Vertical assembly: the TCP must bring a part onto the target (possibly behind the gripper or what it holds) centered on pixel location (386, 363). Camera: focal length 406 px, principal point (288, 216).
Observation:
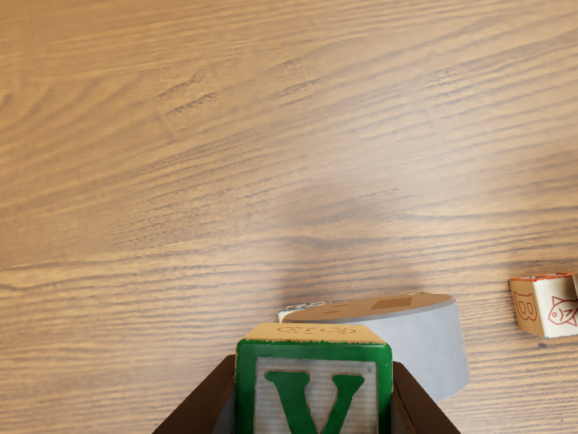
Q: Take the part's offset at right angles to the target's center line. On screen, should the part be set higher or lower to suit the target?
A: lower
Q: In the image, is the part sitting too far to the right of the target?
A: No
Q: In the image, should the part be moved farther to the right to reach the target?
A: Yes
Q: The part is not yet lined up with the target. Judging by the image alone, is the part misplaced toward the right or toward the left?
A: Toward the left
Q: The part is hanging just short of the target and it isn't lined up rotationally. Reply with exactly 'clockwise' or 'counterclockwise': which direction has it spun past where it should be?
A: clockwise
